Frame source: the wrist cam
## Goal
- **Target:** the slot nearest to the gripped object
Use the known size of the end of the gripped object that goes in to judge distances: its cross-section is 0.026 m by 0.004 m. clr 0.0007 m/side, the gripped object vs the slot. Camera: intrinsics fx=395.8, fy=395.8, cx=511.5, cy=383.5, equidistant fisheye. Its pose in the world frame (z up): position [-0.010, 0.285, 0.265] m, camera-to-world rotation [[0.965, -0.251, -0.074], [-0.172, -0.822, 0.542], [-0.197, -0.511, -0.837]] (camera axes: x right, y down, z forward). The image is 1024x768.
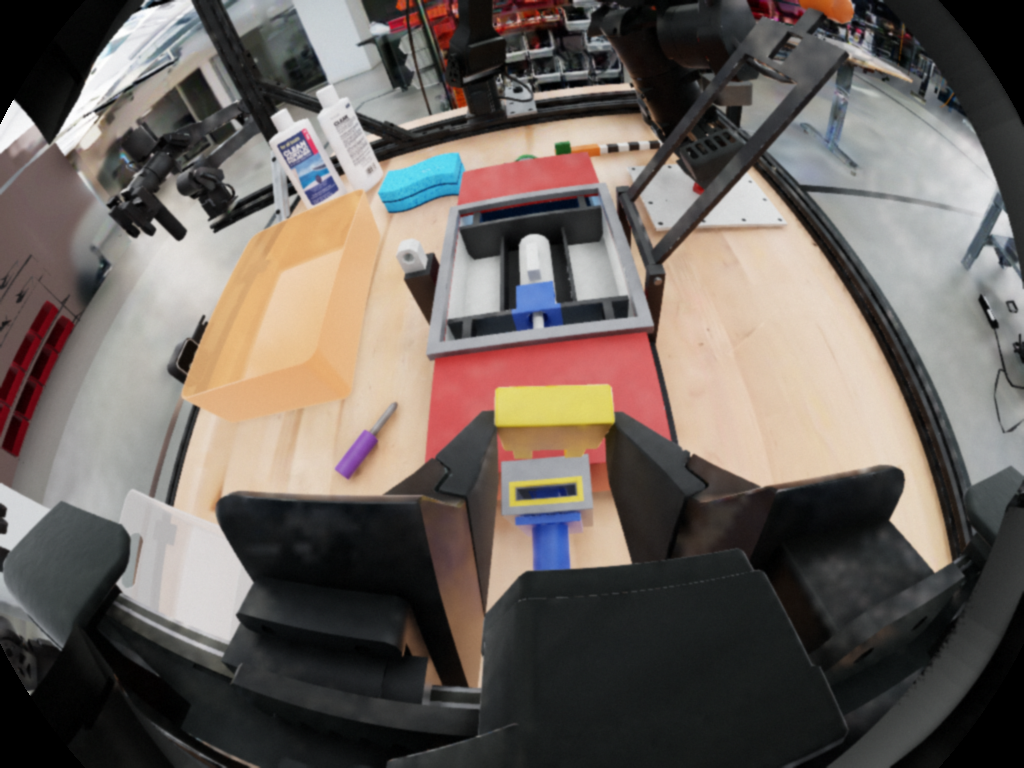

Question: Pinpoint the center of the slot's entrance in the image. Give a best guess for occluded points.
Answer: (545, 491)
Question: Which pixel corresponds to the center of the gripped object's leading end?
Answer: (548, 455)
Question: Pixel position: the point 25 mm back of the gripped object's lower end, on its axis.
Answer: (550, 440)
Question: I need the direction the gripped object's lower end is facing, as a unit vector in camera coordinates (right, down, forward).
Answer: [0.06, 0.38, 0.92]
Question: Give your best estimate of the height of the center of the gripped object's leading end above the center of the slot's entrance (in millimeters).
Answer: 29.7
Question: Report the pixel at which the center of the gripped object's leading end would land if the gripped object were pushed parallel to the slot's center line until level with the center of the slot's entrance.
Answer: (555, 477)
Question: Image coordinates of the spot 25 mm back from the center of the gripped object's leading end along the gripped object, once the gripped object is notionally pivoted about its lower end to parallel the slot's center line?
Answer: (539, 429)
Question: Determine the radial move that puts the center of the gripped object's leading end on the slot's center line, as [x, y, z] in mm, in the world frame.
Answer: [-5.8, -5.5, 0.0]
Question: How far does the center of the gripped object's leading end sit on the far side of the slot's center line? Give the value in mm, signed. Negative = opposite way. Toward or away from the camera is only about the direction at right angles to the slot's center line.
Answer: 4.7
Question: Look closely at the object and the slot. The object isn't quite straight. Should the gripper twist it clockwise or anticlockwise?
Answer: anticlockwise
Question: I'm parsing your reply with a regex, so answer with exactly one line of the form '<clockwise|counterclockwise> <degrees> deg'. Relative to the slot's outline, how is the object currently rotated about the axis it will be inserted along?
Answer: clockwise 2 deg
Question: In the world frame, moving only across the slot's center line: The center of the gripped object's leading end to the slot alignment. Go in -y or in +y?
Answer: -y
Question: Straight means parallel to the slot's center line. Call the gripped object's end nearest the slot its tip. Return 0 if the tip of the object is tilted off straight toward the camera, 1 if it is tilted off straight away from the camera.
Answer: 1
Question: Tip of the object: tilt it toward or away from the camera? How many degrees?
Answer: Toward, 11°
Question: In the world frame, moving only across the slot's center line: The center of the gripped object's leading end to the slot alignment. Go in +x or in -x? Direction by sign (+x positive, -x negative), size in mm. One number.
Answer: -5.8
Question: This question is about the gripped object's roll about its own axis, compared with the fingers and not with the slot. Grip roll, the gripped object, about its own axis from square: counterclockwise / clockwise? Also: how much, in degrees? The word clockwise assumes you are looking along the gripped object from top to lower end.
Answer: 1 deg clockwise
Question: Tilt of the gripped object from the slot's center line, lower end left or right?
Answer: Left
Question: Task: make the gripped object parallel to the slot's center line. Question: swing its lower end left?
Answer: No
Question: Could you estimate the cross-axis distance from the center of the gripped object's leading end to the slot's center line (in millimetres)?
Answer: 8.0
